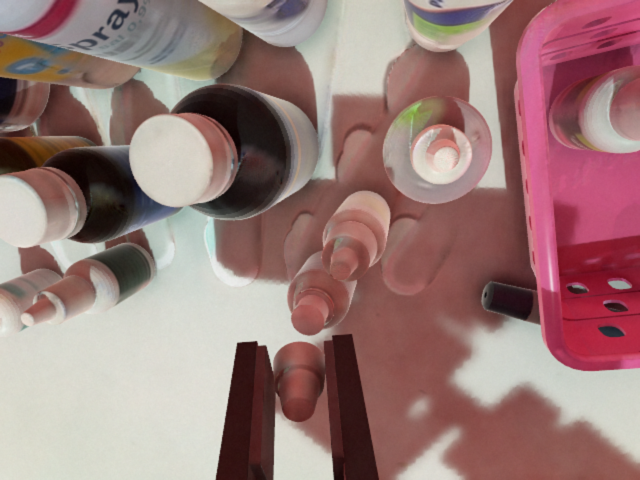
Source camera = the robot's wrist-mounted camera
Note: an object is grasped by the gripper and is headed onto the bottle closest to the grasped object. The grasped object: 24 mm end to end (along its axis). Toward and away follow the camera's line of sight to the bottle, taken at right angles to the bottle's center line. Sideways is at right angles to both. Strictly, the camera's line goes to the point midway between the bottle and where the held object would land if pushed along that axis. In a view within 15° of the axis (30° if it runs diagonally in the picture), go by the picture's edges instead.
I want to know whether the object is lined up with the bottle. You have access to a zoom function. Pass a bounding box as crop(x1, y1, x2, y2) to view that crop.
crop(240, 250, 390, 400)
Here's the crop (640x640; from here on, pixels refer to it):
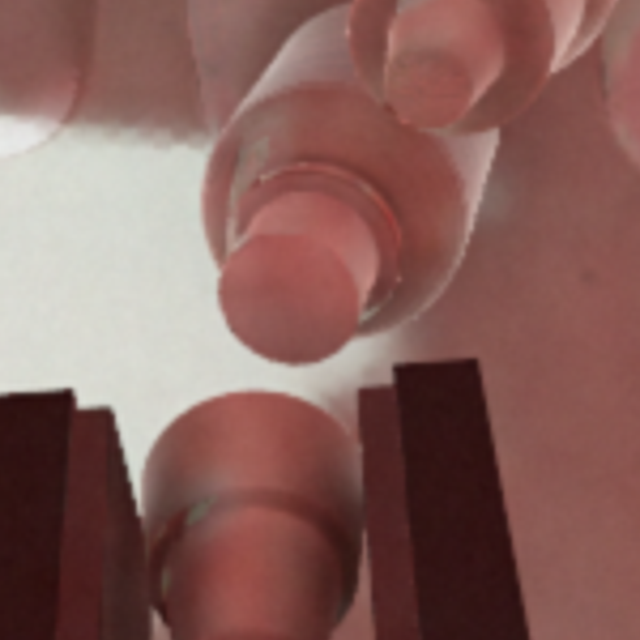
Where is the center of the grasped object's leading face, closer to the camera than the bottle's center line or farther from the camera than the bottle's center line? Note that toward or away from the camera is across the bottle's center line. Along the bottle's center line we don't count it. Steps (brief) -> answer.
Leading end at (255, 484), bottle at (288, 300)
Gap along the axis ≈ 21.0 mm
Pushed straight on, it lands at (307, 364)
Its miss has a component of 49.4 px farther from the camera
Scale that way ≈ 8.89 px/mm
Offset = 49.4 / 8.89 = 5.6 mm
So: farther
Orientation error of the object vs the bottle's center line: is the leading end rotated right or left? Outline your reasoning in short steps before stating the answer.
Leading end at (255, 484)
10 mm back along its center line: (253, 559)
If it were straight, that would be at (225, 553)
The difference has a component of 27.9 px right
At about 12.33 px/mm, that's 27.9 / 12.33 = 2.3 mm
Its tail end leans asin(2.3 / 10) = 13° that way, so its leading end points left
So: left
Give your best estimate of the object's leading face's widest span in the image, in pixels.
227 px
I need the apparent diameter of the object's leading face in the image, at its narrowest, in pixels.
192 px
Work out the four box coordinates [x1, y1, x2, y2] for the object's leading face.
[141, 385, 368, 578]
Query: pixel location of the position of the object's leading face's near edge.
(297, 392)
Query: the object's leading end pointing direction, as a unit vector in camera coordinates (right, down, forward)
[-0.03, -0.31, 0.95]
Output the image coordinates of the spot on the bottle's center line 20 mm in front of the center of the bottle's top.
(235, 406)
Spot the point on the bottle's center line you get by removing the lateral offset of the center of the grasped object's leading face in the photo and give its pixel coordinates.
(232, 412)
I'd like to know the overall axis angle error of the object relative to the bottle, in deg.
13°
